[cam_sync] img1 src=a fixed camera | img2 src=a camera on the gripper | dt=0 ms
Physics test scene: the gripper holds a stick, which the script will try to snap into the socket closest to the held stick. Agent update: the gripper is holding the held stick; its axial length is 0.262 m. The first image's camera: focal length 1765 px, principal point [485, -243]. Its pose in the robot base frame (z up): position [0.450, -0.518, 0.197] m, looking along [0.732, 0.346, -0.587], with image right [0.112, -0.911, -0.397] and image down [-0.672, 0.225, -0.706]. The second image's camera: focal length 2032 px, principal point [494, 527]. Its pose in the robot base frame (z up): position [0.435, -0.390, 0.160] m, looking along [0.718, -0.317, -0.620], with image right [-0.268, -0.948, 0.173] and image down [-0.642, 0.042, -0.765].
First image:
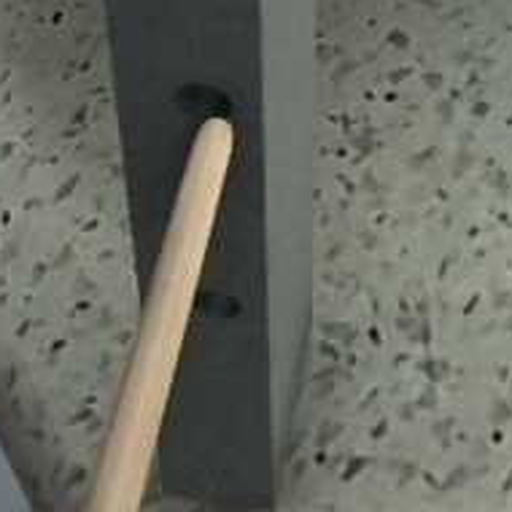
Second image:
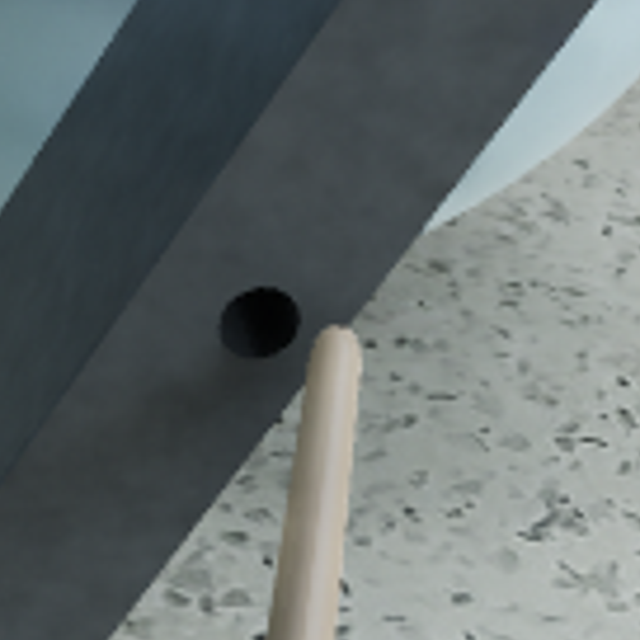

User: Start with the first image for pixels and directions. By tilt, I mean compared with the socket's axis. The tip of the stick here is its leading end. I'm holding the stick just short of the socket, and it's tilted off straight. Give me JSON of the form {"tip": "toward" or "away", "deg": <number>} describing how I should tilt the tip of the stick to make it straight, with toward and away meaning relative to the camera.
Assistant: {"tip": "away", "deg": 24}
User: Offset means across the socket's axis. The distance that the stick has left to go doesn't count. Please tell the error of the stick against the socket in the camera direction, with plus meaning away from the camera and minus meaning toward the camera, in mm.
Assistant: -4.7 mm
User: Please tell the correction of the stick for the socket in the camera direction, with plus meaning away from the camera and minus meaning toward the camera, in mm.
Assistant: +4.7 mm
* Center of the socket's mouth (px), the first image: [203, 102]
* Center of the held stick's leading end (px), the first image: [220, 119]
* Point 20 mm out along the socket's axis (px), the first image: [155, 275]
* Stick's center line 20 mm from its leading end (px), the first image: [161, 325]
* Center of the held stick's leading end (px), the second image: [338, 333]
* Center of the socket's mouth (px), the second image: [259, 323]
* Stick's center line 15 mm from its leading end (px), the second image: [316, 509]
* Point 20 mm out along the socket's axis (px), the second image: [316, 498]
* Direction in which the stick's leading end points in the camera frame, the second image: [0.05, -0.84, 0.55]
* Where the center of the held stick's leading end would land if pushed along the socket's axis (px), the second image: [324, 296]
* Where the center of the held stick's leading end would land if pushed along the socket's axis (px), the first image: [230, 81]
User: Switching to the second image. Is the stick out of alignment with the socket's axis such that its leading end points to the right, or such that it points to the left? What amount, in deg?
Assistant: 21 degrees right
